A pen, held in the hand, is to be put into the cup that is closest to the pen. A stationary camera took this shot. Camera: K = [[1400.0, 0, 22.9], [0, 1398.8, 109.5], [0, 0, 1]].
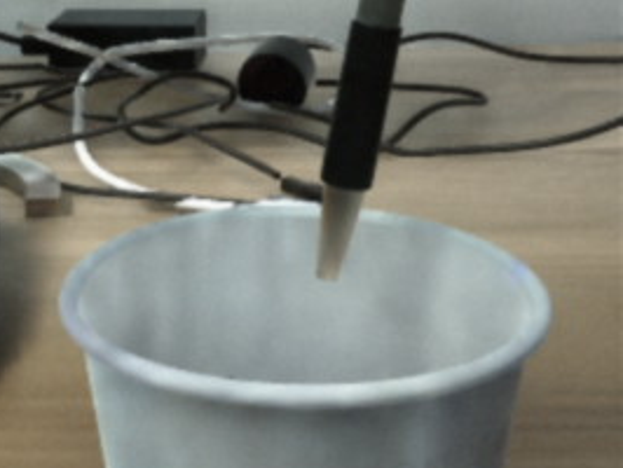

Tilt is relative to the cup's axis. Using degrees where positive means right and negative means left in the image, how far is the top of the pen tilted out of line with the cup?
10.2°
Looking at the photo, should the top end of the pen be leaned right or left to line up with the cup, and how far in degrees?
Left, 10.2°
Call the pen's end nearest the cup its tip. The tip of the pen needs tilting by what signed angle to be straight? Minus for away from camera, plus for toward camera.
-3.7°
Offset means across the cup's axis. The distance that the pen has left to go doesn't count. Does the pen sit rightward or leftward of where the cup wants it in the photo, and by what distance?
Rightward, 5.4 mm
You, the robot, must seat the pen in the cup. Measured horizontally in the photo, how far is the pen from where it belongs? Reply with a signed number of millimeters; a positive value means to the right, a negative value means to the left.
+5.4 mm
